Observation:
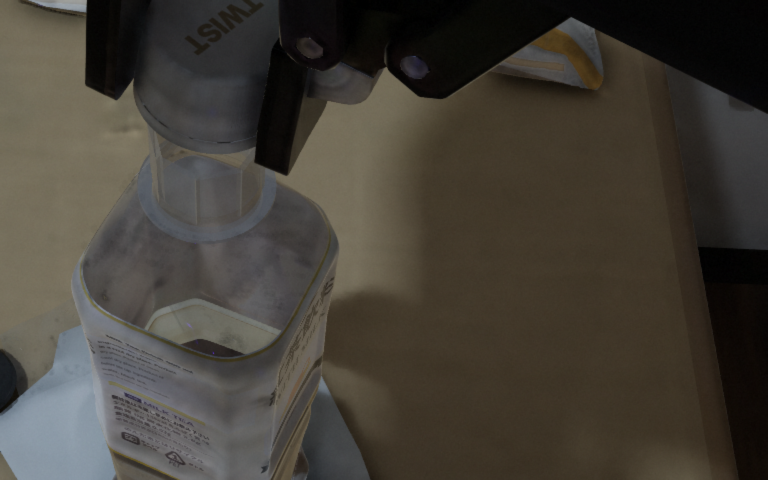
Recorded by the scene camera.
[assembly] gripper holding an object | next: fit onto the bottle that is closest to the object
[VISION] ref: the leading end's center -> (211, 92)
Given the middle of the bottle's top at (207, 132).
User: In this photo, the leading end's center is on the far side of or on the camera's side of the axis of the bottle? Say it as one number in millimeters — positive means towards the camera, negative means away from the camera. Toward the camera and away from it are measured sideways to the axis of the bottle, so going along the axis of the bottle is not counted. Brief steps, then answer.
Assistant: Leading end at (211, 92), bottle at (207, 132)
Gap along the axis ≈ 22.3 mm
Pushed straight on, it lands at (212, 155)
Its miss has a component of 23.2 px towards the camera
Scale that way ≈ 3.61 px/mm
Offset = 23.2 / 3.61 = 6.4 mm
=> 6.4
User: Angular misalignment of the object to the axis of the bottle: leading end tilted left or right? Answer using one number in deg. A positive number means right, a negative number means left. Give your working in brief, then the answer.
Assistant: Leading end at (211, 92)
20 mm back along its center line: (221, 27)
If it were straight, that would be at (211, 26)
The difference has a component of 10.4 px right
At about 5.18 px/mm, that's 10.4 / 5.18 = 2.0 mm
Its back end leans asin(2.0 / 20) = 6° that way, so its leading end points left
=> -6
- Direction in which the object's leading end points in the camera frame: [-0.21, 0.53, 0.82]
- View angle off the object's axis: 39 degrees
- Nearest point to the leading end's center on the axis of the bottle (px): (206, 68)
